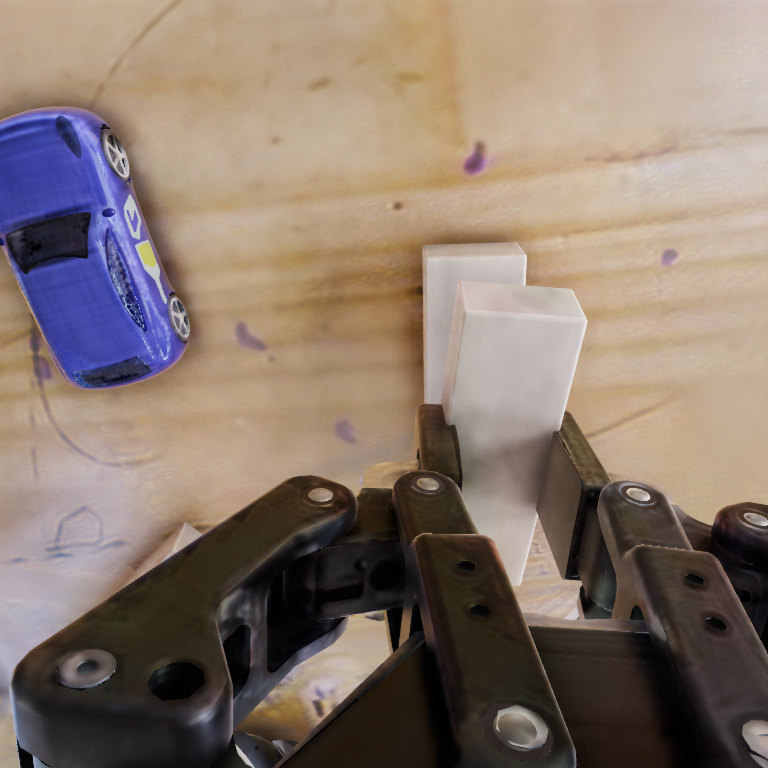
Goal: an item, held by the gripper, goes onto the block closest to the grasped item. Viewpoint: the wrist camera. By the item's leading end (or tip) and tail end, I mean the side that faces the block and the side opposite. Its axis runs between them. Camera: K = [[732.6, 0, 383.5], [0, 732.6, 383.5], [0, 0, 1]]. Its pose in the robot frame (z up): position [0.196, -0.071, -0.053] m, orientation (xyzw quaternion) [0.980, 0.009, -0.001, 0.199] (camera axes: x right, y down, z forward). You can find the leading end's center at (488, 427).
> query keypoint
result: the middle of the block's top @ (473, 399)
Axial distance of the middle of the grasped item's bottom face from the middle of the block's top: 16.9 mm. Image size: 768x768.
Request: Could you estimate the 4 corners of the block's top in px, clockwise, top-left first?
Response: (423, 257), (529, 254), (516, 521), (425, 523)
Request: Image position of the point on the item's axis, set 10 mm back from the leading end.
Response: (493, 453)
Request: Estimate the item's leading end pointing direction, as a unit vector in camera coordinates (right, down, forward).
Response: [0.01, -0.54, 0.84]
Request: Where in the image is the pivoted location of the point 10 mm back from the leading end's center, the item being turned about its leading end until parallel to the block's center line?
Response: (493, 447)
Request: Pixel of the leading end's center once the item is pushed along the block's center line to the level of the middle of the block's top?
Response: (480, 398)
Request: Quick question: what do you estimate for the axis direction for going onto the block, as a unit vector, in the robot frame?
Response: [0.00, 0.00, -1.00]
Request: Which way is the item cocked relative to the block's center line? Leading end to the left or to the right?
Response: right
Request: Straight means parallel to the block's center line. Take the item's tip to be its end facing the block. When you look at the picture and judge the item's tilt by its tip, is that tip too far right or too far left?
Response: The tip is too far right.
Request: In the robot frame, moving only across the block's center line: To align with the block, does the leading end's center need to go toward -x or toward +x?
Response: -x
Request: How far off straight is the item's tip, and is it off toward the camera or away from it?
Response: 9°, toward the camera
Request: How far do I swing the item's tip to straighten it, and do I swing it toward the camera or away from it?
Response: 9°, away from the camera
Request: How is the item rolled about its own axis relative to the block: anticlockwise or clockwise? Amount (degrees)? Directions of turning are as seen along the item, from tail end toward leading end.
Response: clockwise, 6°
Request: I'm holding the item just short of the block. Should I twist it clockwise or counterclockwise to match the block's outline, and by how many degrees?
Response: Counterclockwise, 6 degrees.
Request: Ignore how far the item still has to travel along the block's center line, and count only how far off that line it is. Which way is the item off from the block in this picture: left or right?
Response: right
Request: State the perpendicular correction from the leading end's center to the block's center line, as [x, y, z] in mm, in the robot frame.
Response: [-1.7, -0.2, 0.0]
